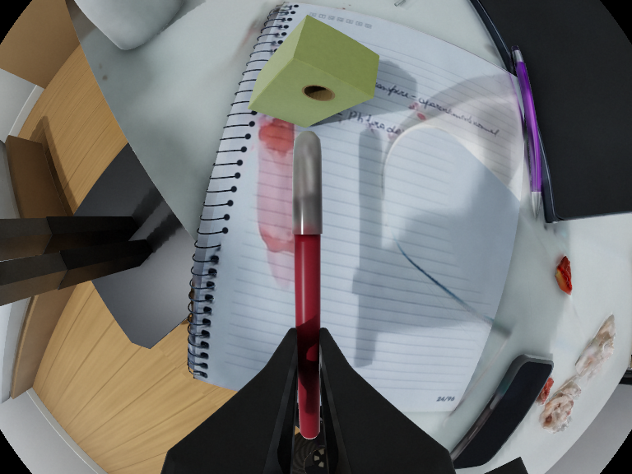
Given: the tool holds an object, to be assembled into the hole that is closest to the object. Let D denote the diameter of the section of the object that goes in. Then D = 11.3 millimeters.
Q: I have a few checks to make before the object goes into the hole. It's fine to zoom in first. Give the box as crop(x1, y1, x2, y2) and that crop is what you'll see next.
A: crop(220, 30, 390, 200)
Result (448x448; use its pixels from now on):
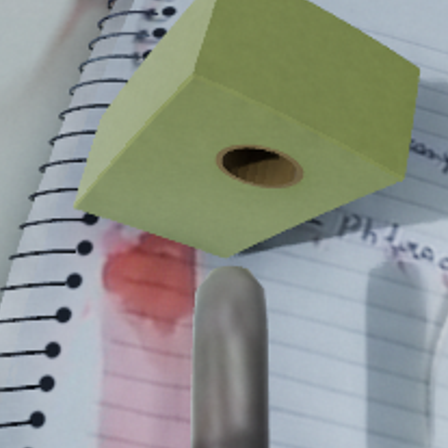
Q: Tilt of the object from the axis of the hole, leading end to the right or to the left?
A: left
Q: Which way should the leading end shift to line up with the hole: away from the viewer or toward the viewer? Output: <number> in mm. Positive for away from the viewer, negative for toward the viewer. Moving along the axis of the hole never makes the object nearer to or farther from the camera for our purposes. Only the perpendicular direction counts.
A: 0
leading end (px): [230, 268]
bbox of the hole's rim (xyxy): [221, 147, 297, 185]
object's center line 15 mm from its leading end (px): [230, 363]
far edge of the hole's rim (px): [255, 183]
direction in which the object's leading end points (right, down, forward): [0.00, -1.00, -0.07]
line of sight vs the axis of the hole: 61 deg
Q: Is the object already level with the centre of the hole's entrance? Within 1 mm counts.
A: no
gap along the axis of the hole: 19 mm
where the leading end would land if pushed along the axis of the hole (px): [254, 165]
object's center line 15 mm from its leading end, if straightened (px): [210, 361]
